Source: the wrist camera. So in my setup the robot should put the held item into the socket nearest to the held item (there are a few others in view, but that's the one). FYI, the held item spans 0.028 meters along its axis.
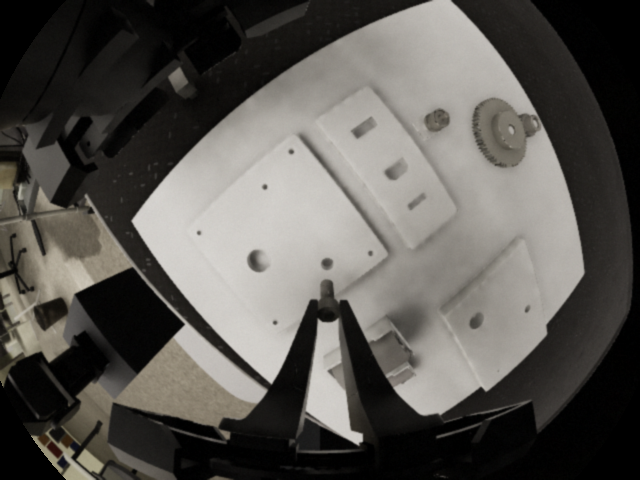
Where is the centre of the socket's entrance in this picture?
(327,264)
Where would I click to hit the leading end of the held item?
(326,283)
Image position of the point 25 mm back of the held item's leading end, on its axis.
(328,310)
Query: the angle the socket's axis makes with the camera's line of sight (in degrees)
16°
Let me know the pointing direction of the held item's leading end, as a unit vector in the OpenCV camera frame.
[-0.01, -0.45, 0.89]
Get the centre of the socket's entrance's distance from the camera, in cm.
17.1 cm
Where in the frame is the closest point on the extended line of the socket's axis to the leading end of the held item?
(328,272)
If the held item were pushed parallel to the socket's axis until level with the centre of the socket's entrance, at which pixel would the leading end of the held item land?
(325,274)
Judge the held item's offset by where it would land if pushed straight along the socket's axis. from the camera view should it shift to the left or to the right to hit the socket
to the right
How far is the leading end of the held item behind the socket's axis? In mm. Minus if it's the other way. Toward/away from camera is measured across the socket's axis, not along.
7
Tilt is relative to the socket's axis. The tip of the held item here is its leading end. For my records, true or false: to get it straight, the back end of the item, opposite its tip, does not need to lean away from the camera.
True
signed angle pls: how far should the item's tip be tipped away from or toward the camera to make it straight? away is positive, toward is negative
+16°
